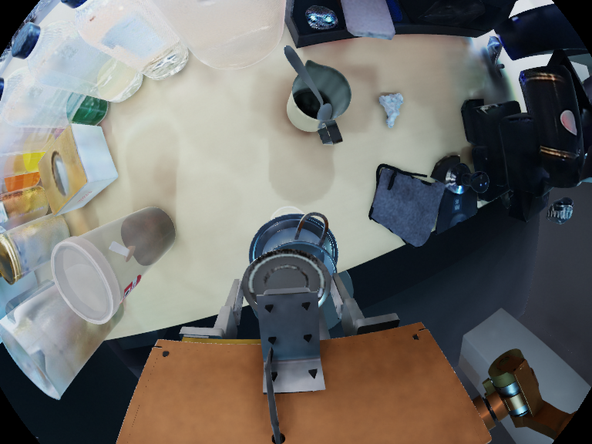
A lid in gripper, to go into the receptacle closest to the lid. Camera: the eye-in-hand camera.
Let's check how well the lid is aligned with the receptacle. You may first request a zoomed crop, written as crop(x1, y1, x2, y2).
crop(180, 150, 370, 340)
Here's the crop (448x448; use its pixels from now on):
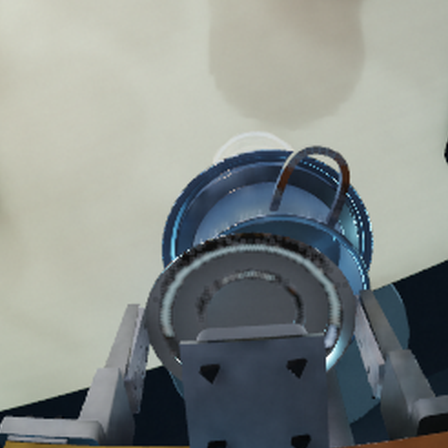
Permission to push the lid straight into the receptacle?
Not yet. Swing the lid's back end 5.8 deg toward the viewer, pivoting on its leading end. Move the lid 10 mm to the right. Then push it straight in.
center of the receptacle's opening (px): [277, 303]
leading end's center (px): [250, 313]
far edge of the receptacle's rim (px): [286, 373]
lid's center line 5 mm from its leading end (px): [251, 322]
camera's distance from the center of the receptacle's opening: 20.5 cm
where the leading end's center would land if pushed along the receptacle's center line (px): [249, 306]
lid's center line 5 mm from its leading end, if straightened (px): [251, 321]
